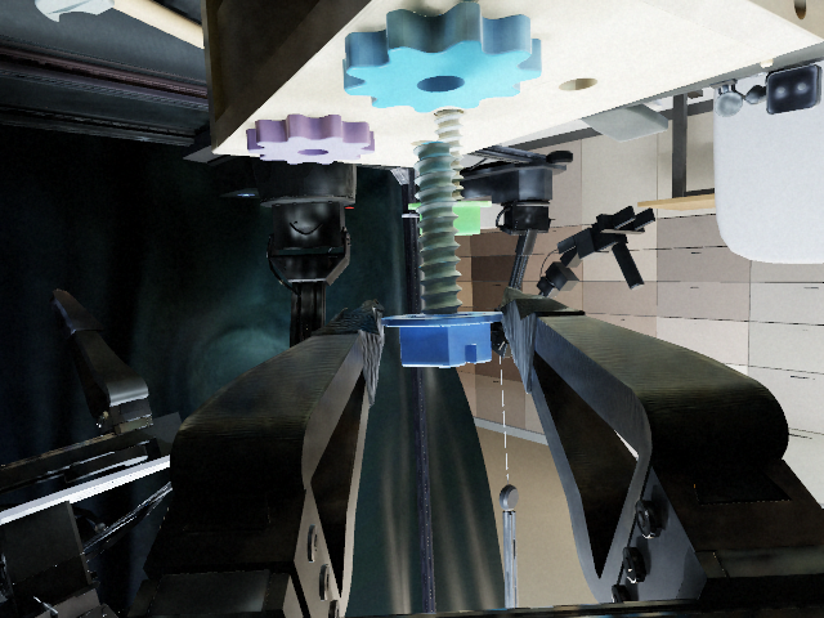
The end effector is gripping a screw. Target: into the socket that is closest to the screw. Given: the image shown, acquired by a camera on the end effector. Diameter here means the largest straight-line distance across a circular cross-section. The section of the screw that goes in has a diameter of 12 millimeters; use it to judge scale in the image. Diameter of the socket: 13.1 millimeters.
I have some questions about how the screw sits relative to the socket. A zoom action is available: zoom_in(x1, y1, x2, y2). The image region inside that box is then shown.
zoom_in(290, 0, 600, 310)
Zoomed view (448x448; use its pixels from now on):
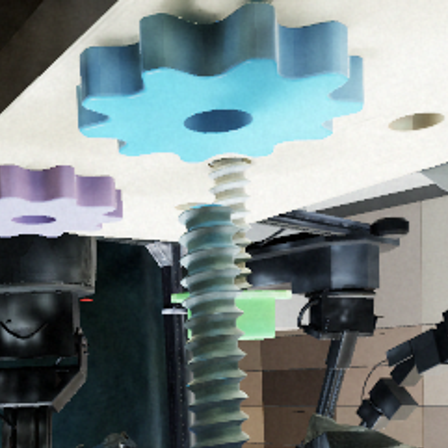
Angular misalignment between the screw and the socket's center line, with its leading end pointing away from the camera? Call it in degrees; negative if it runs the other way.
+4
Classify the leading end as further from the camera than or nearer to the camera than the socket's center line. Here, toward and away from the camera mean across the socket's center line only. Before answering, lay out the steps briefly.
Leading end at (205, 210), socket at (218, 122)
Gap along the axis ≈ 16.7 mm
Pushed straight in, it lands at (201, 119)
Its miss has a component of 3.7 px nearer to the camera
Scale that way ≈ 1.81 px/mm
Offset = 3.7 / 1.81 = 2.0 mm
=> Nearer
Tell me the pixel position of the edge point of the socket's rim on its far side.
(218, 133)
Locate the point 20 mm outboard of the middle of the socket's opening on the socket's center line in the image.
(222, 229)
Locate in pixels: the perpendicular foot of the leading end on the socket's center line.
(221, 211)
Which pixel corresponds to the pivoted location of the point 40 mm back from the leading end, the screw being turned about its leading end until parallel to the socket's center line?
(214, 419)
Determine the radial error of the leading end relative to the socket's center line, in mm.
3.7 mm
